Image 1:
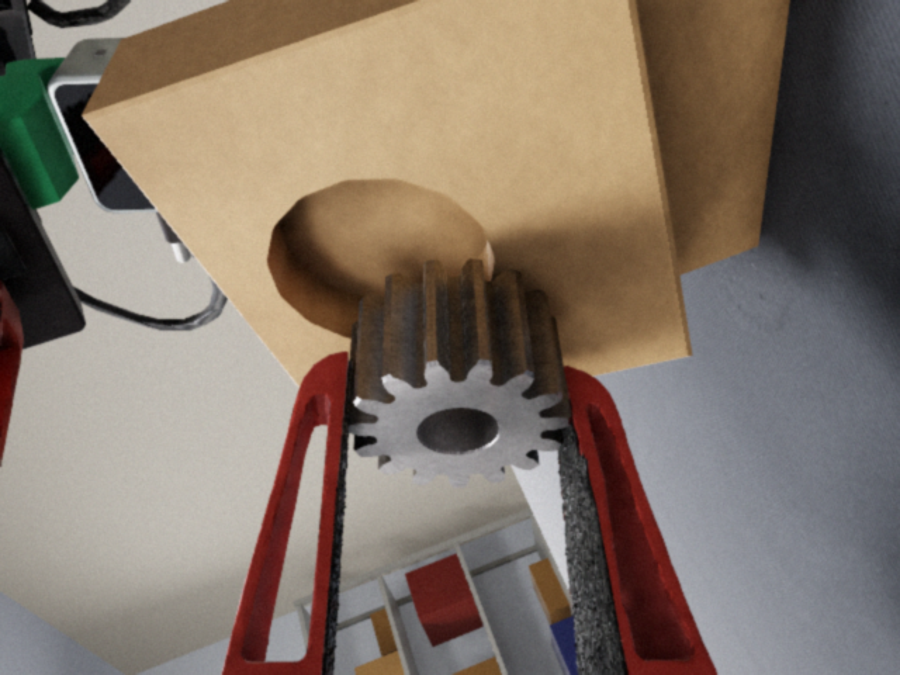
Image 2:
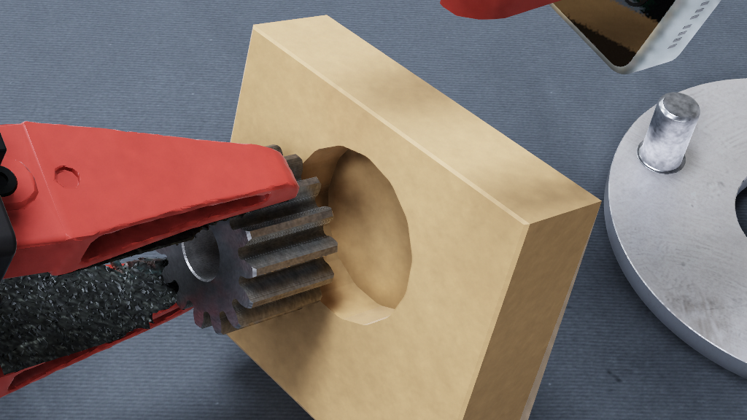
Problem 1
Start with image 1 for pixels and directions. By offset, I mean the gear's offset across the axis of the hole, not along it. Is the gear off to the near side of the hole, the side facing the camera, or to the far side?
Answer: far
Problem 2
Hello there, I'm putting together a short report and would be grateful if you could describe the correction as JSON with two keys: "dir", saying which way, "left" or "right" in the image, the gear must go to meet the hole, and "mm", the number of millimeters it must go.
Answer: {"dir": "left", "mm": 14.8}
